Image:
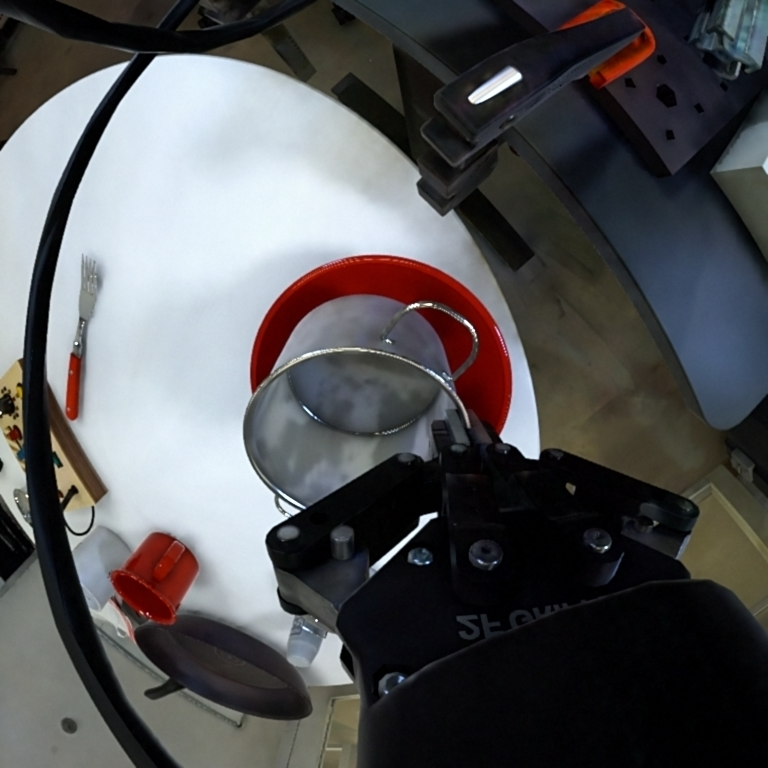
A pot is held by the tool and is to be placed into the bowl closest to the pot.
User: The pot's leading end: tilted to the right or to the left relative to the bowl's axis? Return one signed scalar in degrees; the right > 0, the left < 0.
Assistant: -8
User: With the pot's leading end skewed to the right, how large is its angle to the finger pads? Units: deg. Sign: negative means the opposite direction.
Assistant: 1
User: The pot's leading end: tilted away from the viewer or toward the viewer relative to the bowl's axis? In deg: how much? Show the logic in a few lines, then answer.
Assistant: If it were straight, the pot would be seen about 22° from end-on
It's seen about 29° from end-on
Its back end leans 29 - 22 = 7° away from the viewer, so its leading end points toward the viewer
Final answer: 7° toward
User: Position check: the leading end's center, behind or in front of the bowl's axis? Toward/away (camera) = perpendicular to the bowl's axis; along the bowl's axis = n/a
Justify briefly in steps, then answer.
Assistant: Leading end at [364, 371], bowl at [375, 394]
Gap along the axis ≈ 10.1 mm
Pushed straight in, it lands at [367, 365]
Its miss has a component of 24.1 px toward the viewer
Scale that way ≈ 1.59 px/mm
Offset = 24.1 / 1.59 = 15.2 mm
Final answer: in front
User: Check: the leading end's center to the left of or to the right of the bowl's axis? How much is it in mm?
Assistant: 10.6 mm left
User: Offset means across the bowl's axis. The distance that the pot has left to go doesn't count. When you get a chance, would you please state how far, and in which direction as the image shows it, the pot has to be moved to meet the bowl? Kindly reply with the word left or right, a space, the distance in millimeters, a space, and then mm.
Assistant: right 10.6 mm
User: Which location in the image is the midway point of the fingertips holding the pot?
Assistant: [454, 428]
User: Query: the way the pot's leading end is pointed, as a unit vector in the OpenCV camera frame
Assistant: [0.01, -0.52, 0.86]
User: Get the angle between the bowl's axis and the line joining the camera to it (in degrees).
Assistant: 24
